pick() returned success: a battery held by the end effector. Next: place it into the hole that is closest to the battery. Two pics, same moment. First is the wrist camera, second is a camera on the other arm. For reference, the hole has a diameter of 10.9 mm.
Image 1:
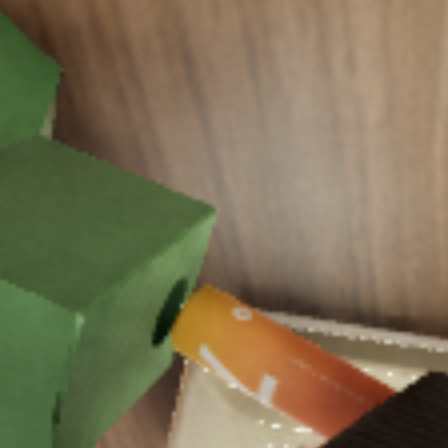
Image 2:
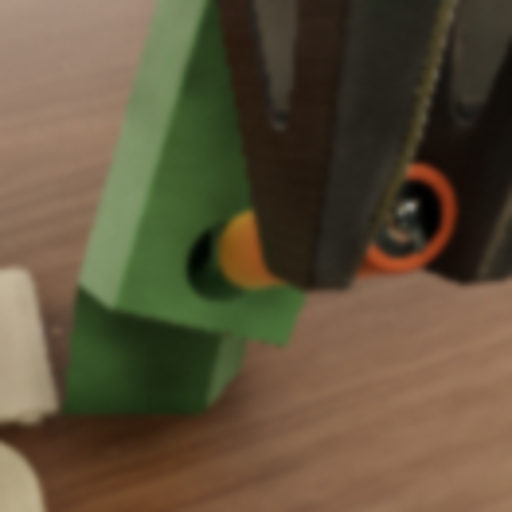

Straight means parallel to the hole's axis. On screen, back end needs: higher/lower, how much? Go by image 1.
Higher, 6°

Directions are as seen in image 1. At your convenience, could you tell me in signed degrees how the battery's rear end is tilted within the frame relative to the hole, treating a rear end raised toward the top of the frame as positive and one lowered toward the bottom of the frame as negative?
-6°

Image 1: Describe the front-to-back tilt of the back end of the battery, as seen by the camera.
Leaning toward the camera

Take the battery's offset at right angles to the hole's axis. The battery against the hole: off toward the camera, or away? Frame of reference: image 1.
toward the camera

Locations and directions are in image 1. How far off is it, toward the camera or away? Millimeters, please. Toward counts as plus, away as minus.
+3.3 mm

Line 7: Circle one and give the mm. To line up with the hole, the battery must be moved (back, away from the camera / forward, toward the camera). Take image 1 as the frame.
Back, away from the camera, 3.3 mm
